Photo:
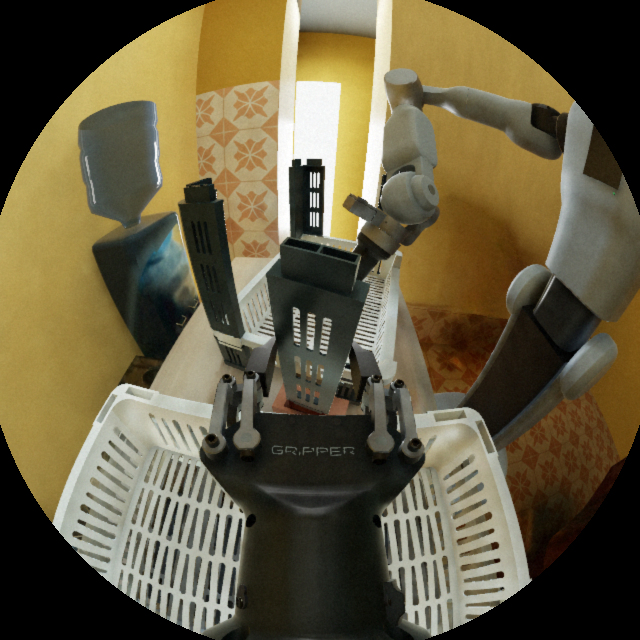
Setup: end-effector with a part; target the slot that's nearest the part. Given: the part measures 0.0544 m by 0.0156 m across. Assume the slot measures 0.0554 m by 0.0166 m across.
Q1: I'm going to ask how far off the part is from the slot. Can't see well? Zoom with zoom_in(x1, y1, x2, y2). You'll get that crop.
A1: zoom_in(230, 270, 400, 440)
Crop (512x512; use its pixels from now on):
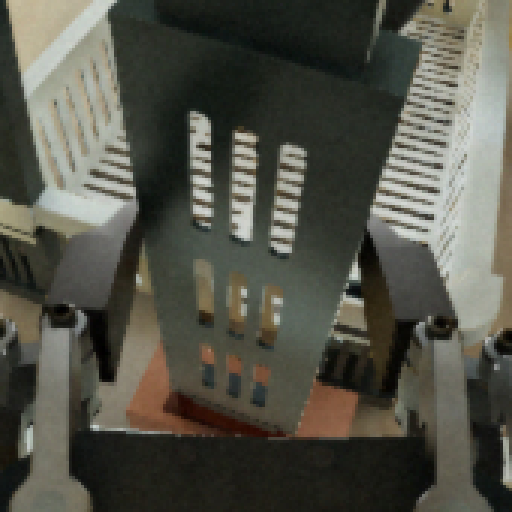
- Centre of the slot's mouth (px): x=226, y=414
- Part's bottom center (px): x=237, y=409
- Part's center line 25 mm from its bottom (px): x=238, y=390
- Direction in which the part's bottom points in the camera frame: [-0.06, 0.63, 0.78]
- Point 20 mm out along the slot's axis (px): x=226, y=393

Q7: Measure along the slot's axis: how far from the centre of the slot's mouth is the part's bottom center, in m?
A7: Unclear from this far: about 0.0000 to 0.0230 m. A closer look would help.
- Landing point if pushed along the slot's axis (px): x=237, y=415

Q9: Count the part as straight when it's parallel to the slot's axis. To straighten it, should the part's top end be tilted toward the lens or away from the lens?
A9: Away from the lens, 9.9 degrees.

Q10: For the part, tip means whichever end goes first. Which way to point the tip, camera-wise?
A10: Toward the camera.

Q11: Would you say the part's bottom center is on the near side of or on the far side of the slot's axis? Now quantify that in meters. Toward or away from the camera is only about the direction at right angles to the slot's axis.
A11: 0.0004 m to the near side

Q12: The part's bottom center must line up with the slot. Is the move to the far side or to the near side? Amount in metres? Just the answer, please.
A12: 0.0004 m to the far side

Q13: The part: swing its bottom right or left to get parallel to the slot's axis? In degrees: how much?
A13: 0.5° right
